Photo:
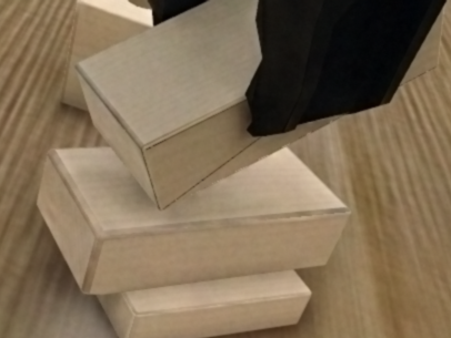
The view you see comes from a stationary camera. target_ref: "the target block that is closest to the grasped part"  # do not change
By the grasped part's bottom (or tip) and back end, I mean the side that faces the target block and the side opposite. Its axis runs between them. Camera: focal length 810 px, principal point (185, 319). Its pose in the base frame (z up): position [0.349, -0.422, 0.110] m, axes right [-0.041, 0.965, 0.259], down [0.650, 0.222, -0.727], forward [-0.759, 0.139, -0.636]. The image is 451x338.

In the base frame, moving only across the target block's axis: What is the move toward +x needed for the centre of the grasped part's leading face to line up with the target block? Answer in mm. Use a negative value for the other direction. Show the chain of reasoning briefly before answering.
Move to the right ≈ -5.6 mm, along [0.16, 0.99, 0.00]
Move away from the viewer ≈ -1.8 mm, along [-0.99, 0.16, 0.00]
x: -5.6 × 0.16 + -1.8 × -0.99 = 0.9 mm
Answer: 0.9
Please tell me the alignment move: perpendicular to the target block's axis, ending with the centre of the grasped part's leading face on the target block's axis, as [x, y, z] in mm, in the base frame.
[0.9, -5.8, 0.0]
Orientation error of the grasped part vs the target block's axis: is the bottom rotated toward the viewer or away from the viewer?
Away
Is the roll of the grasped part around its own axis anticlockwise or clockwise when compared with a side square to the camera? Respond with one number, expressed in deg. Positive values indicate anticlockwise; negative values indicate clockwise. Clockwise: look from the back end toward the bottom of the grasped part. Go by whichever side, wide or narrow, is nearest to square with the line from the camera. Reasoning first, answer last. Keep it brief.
Across its bottom, its midline runs from (124, 167) to (391, 32)
Square to the camera, that would run from (109, 118) to (422, 76)
So it's rolled about 28° anticlockwise
Answer: 28
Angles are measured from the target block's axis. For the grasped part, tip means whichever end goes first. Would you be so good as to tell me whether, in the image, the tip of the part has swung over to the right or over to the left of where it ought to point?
It has swung 20° over to the right.
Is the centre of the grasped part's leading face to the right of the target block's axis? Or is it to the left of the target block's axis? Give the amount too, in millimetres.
Right, 5.6 mm
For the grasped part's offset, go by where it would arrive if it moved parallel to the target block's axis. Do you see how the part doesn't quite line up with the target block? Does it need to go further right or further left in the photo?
It needs to go further left.
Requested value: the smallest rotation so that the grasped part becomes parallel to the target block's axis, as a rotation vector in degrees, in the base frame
[-23, -15, 0]
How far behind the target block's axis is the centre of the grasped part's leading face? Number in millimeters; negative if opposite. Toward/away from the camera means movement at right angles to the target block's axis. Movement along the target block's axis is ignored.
1.8
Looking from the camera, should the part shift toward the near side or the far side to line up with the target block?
Near side
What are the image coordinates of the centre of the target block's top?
(204, 179)
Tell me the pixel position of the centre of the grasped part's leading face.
(262, 98)
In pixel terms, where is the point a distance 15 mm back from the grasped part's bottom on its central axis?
(255, 32)
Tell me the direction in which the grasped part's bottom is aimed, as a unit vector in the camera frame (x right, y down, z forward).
[0.16, 0.56, 0.81]
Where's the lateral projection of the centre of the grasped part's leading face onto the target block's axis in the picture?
(233, 92)
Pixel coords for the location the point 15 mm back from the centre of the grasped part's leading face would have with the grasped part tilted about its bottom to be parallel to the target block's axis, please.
(288, 24)
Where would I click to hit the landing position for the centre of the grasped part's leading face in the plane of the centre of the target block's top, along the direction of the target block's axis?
(231, 184)
